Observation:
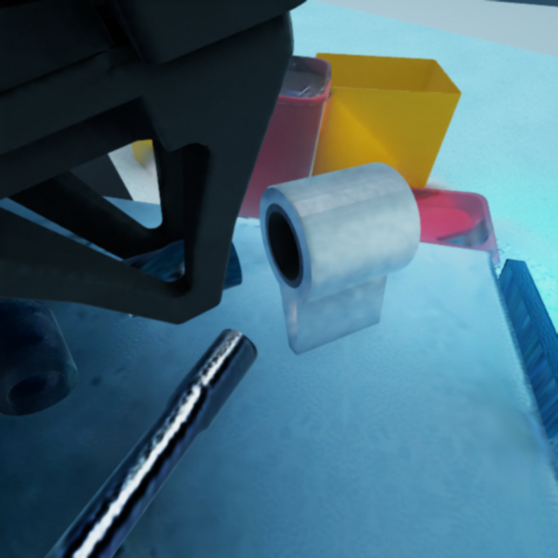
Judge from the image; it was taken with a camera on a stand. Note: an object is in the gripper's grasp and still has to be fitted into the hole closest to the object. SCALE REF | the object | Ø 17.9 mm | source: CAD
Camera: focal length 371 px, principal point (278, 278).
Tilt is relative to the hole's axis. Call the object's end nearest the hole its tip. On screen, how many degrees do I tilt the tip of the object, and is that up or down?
2°, down

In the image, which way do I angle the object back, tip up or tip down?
Tip down

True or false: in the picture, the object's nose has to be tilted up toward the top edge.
False

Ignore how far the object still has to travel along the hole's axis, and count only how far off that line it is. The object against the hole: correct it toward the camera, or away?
away

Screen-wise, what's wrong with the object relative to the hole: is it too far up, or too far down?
It's too far up on the screen.

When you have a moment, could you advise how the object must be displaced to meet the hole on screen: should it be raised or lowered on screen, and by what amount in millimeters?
Lowered, 1.4 mm

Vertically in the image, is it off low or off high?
High
